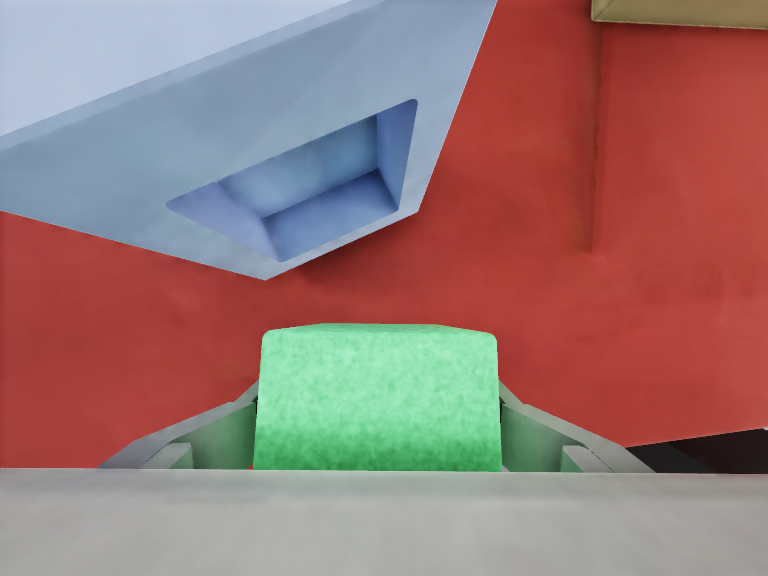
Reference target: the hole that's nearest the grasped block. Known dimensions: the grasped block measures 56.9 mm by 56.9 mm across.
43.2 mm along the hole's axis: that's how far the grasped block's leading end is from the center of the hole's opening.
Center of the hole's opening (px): (326, 208)
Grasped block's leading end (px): (380, 326)
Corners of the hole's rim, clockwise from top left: (159, 204), (419, 95), (398, 210), (281, 263)
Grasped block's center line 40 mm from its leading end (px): (378, 446)
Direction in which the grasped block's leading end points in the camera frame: [0.01, -0.99, 0.12]
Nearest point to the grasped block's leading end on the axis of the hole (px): (381, 328)
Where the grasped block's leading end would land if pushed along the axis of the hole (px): (331, 220)

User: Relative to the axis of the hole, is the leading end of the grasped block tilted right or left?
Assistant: Right

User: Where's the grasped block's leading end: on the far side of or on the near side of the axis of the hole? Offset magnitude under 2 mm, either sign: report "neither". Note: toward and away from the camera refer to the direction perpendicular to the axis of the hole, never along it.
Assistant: Far side

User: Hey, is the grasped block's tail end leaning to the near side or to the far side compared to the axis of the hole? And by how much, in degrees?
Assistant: Near side, 1 degree

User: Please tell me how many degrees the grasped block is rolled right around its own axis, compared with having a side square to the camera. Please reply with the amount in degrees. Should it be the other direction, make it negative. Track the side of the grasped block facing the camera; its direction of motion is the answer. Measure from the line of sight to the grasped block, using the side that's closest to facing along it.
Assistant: 0
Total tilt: 26 degrees
